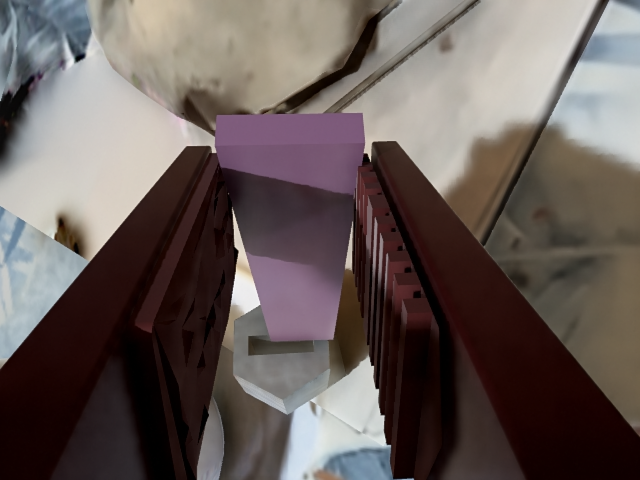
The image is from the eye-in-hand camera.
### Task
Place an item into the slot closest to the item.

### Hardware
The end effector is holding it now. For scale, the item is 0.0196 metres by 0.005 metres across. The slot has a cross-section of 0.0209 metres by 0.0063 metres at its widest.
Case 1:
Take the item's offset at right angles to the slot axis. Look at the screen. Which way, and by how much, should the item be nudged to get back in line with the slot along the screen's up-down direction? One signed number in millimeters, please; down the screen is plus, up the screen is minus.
+2.9 mm

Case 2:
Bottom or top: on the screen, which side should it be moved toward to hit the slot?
bottom

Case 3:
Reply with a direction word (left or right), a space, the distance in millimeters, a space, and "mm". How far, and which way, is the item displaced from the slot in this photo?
right 6.7 mm
